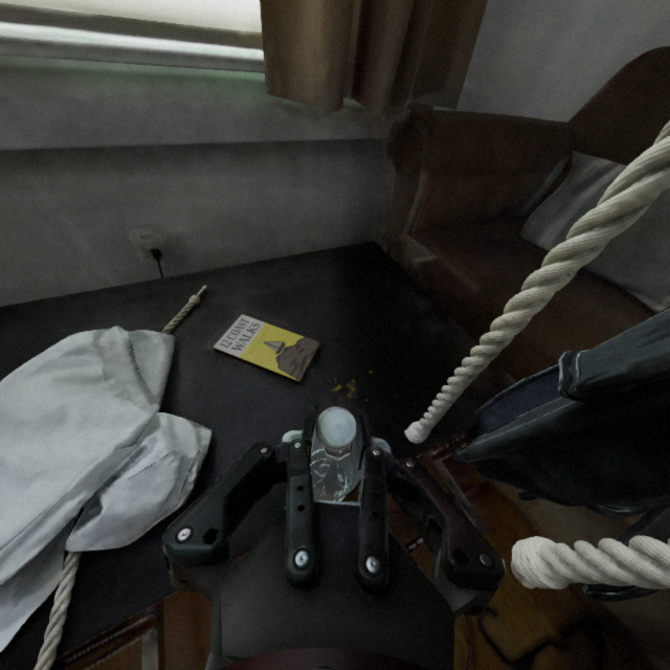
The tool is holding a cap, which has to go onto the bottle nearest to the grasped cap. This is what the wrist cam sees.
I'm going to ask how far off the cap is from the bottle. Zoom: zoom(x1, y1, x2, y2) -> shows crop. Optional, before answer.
zoom(270, 390, 380, 500)
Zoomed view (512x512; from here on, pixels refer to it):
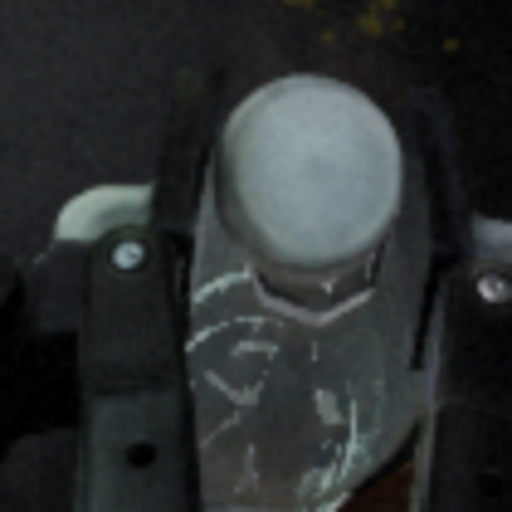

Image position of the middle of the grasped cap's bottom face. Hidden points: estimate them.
(305,186)

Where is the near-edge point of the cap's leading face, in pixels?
(274,280)

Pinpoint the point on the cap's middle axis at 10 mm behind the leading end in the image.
(308,169)

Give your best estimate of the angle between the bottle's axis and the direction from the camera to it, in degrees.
16 degrees

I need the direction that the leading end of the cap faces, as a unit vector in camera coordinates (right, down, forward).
[-0.06, 0.58, 0.81]

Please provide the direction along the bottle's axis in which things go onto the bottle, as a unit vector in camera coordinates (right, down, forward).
[-0.09, 0.63, 0.77]

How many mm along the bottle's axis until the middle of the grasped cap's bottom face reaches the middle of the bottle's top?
Can't tell exactly at this size: about 0 to 14 mm. A closer look would settle it.

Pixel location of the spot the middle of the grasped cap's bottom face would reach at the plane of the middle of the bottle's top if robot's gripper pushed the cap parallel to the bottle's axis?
(303,192)

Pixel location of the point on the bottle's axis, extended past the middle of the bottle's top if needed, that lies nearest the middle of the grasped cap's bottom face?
(317,226)

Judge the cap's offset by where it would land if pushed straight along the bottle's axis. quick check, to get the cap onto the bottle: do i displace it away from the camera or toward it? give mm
toward the camera, 5 mm

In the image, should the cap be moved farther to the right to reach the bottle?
Yes

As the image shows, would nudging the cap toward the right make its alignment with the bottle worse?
No
